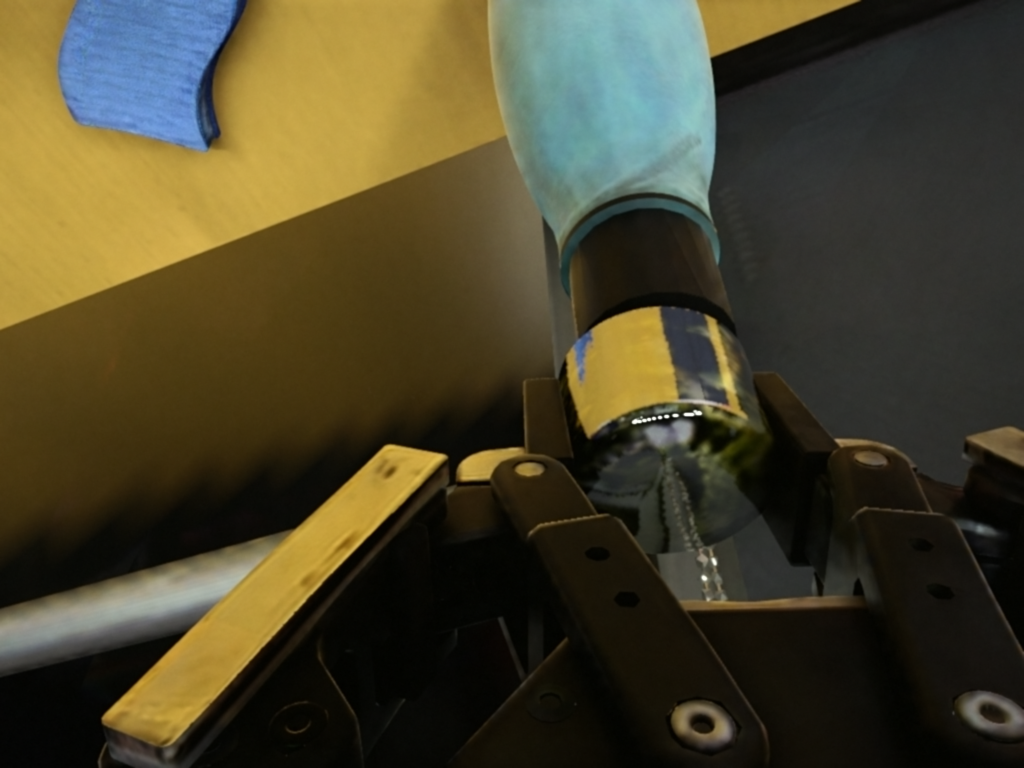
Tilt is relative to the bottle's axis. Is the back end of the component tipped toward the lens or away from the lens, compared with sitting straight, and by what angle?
Toward the lens, 6.8°
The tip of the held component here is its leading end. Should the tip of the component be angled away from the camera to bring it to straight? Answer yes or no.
no
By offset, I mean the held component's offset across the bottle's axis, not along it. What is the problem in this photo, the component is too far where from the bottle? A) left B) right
A
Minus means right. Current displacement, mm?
2.4 mm
